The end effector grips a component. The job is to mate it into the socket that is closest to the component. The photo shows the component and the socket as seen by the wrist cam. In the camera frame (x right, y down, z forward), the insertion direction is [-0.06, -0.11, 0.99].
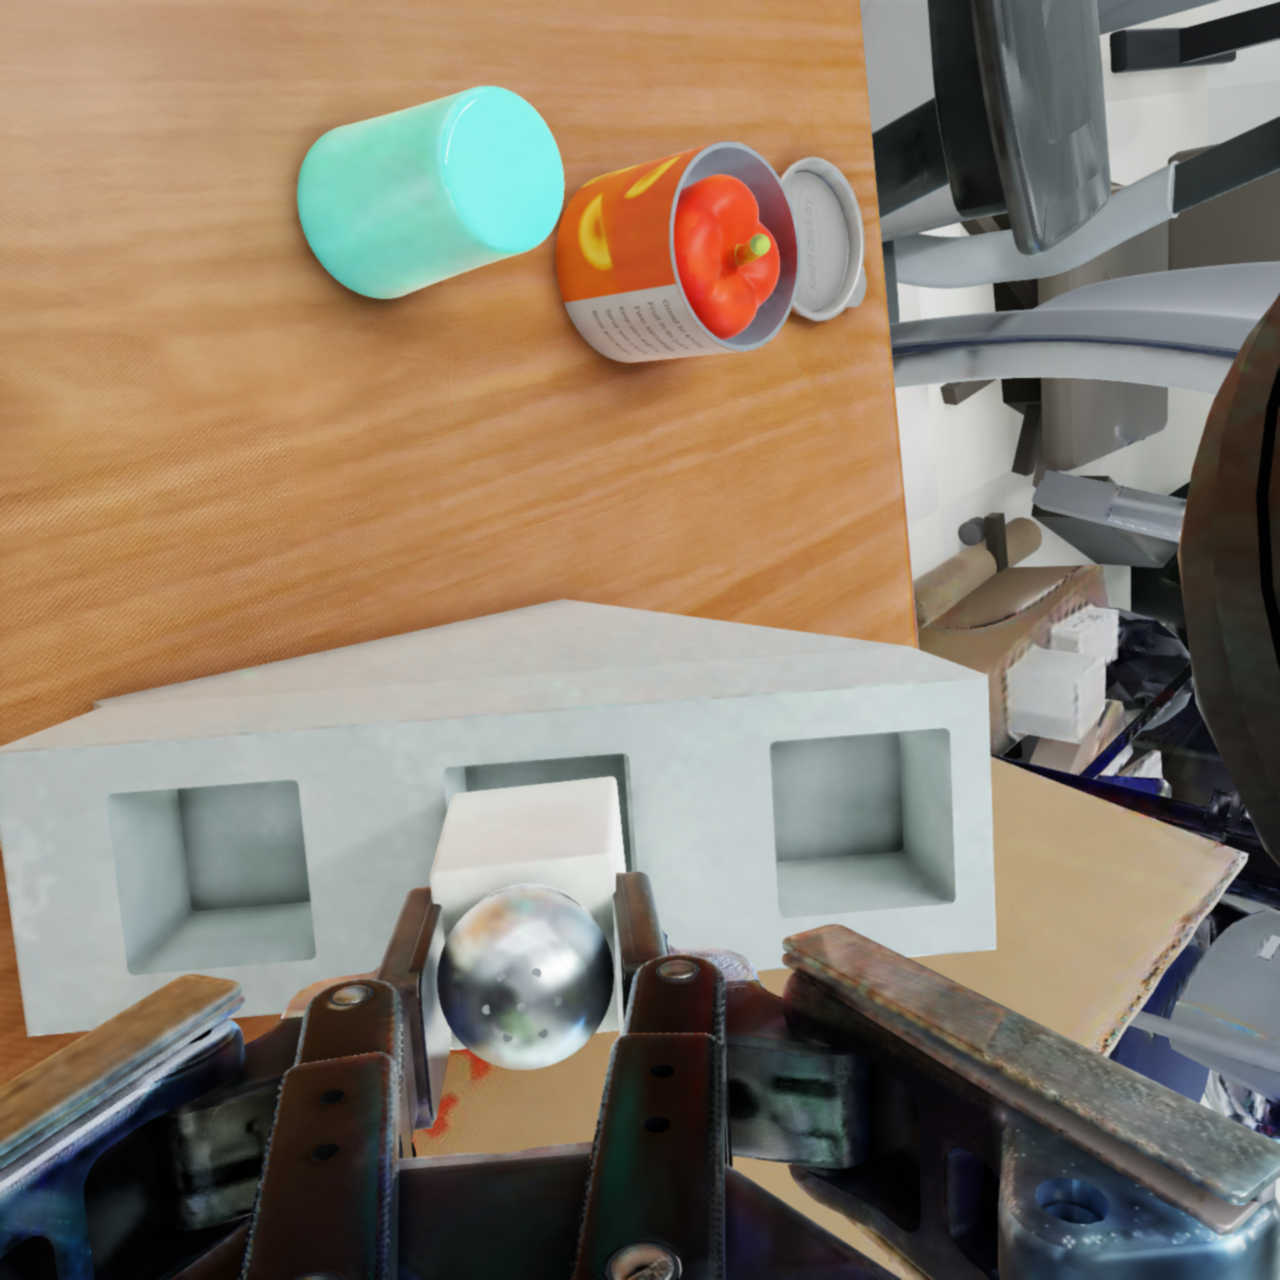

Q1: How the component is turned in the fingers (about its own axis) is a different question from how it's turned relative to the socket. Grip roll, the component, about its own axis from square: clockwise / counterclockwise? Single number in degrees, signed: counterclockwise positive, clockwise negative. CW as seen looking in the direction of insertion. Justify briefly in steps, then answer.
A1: Across its leading end, its midline runs from (459, 875) to (624, 856)
Square in the fingers, that would run from (459, 871) to (624, 859)
So it's rolled about 2° counterclockwise
Answer: 2
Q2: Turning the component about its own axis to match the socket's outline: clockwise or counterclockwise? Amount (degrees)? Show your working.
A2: Across its leading end, its midline runs from (459, 875) to (624, 856)
Matched to the socket, that would run from (459, 872) to (624, 858)
So it's rolled about 2° counterclockwise
Answer: clockwise, 2°
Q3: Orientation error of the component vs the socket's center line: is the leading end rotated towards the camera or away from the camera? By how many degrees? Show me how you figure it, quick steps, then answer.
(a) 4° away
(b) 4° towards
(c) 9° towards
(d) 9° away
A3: If it were straight, the component would be seen about 18° from end-on
It's seen about 14° from end-on
Its back end leans 18 - 14 = 4° towards the camera, so its leading end points away from the camera
Answer: a
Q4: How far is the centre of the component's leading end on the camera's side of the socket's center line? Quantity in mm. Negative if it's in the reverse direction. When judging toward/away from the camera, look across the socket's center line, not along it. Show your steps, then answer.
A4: Leading end at (542, 865), socket at (543, 850)
Gap along the axis ≈ 3.5 mm
Pushed straight in, it lands at (542, 860)
Its miss has a component of 10.3 px away from the camera
Scale that way ≈ 4.56 px/mm
Offset = 10.3 / 4.56 = 2.3 mm
Answer: -2.3
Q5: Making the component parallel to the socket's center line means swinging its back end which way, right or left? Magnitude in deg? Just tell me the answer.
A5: right, 1°
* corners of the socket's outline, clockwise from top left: (442, 767), (628, 752), (641, 930), (458, 946)
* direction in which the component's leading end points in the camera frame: [-0.06, -0.03, 1.00]
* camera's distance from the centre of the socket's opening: 23.4 cm
